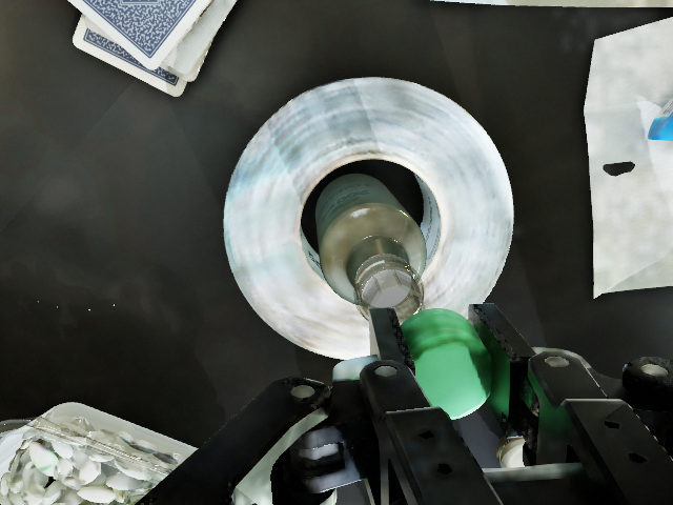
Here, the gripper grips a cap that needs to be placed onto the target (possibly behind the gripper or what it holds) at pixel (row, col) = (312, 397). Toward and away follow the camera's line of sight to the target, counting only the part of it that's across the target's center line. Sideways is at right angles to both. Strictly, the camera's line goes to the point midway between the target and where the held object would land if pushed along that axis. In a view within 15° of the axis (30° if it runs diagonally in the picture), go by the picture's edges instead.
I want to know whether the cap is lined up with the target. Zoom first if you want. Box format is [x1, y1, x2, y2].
[330, 230, 540, 440]
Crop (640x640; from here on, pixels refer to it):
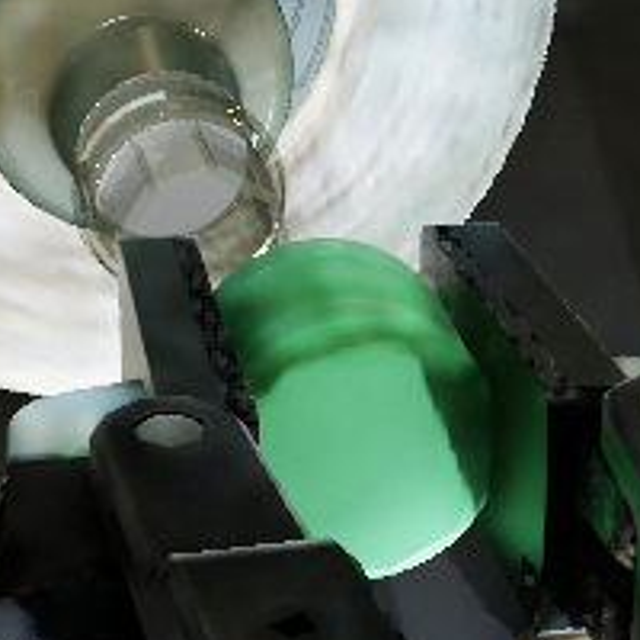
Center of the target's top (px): (203, 252)
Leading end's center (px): (316, 356)
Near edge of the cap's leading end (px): (267, 248)
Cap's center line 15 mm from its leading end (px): (351, 440)
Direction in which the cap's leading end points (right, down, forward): [-0.05, -0.33, 0.94]
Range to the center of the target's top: 19.3 cm
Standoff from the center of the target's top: 0.0269 m
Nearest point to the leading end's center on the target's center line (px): (248, 360)
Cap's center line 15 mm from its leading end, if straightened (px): (354, 432)
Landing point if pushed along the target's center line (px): (262, 248)
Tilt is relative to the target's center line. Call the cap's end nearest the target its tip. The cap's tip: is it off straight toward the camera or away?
Toward, by 3°.
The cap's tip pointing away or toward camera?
toward
